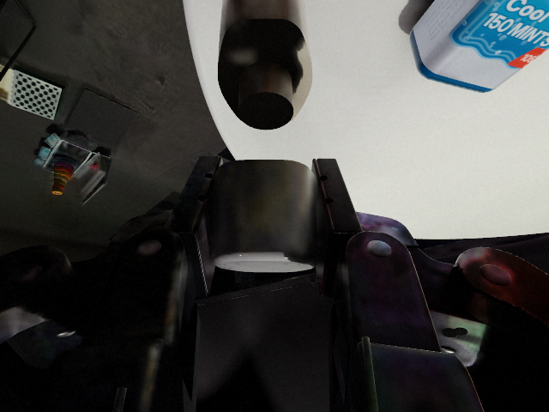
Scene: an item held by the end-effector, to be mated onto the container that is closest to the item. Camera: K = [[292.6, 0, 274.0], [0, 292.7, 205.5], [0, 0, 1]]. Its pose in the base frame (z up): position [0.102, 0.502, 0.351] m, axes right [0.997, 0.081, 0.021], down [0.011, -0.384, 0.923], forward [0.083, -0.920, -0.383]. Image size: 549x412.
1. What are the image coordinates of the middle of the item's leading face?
[266, 190]

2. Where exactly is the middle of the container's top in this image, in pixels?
[266, 112]

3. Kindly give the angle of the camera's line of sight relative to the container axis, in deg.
50°

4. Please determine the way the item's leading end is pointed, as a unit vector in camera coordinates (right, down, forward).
[0.00, -0.96, 0.28]

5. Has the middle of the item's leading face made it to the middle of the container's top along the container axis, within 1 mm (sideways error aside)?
no

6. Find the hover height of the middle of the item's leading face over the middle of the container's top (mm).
25.7 mm

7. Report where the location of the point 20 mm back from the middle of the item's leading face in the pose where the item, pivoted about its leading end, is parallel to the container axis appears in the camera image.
[267, 255]

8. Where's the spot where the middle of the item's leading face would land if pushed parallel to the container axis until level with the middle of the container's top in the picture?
[265, 122]

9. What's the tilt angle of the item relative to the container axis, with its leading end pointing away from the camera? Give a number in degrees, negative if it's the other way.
-7

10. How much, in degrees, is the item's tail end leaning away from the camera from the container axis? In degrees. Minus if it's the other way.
7

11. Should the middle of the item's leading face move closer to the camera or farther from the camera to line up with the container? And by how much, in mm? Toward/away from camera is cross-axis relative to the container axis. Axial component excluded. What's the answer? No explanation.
closer, 5.0 mm

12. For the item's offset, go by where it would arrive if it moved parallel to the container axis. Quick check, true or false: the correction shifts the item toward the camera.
True

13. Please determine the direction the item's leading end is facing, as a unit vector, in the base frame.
[0.01, 0.12, -0.99]

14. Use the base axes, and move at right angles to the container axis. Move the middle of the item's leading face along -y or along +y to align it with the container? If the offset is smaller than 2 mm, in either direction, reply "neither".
+y

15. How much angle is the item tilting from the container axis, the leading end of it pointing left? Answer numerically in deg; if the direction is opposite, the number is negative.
-1

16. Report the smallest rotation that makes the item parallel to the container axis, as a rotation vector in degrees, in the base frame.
[-7, 1, 0]
